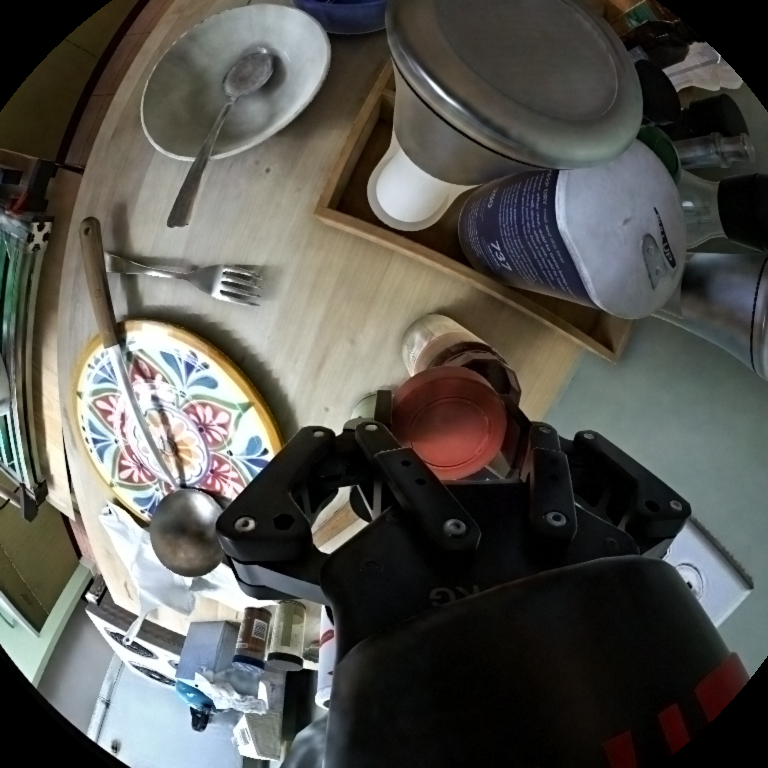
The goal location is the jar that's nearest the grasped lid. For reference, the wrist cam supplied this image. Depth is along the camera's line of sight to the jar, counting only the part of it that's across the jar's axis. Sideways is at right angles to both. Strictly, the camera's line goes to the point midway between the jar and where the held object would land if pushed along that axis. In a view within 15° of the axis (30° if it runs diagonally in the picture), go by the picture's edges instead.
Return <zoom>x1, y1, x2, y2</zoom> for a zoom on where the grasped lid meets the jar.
<zoom>290, 290, 550, 550</zoom>
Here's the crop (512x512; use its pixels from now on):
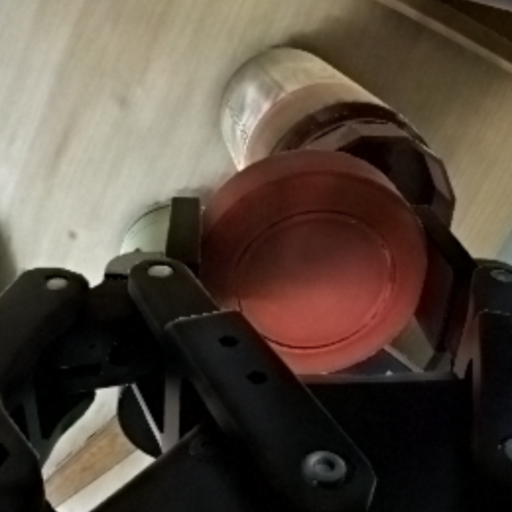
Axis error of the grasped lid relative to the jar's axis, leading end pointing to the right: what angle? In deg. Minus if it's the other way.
4
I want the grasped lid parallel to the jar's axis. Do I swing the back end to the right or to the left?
Right
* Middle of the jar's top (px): (373, 222)
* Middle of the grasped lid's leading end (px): (304, 253)
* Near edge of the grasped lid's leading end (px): (245, 166)
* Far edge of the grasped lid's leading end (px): (353, 326)
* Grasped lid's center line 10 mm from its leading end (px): (311, 274)
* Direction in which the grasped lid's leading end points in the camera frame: [0.00, -0.40, 0.91]
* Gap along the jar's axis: 9.1 mm
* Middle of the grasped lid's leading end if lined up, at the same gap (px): (385, 238)
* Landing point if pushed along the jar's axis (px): (295, 236)
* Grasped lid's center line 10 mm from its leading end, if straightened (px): (314, 273)
